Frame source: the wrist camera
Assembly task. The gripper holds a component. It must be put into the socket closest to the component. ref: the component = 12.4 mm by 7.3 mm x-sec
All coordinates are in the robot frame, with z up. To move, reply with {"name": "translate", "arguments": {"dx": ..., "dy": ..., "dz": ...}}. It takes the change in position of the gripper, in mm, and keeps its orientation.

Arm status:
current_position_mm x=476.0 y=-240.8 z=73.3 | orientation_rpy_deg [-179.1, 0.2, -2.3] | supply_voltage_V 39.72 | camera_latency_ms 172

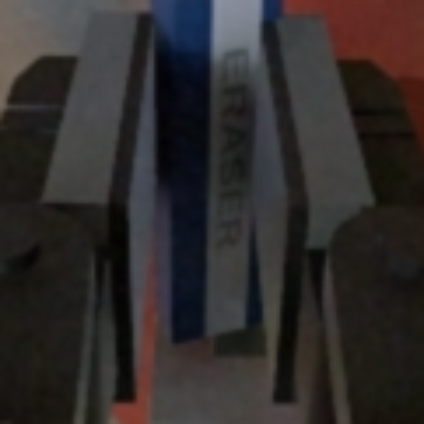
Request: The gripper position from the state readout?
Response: x=476.0 y=-240.8 z=73.3
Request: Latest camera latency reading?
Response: 172 ms
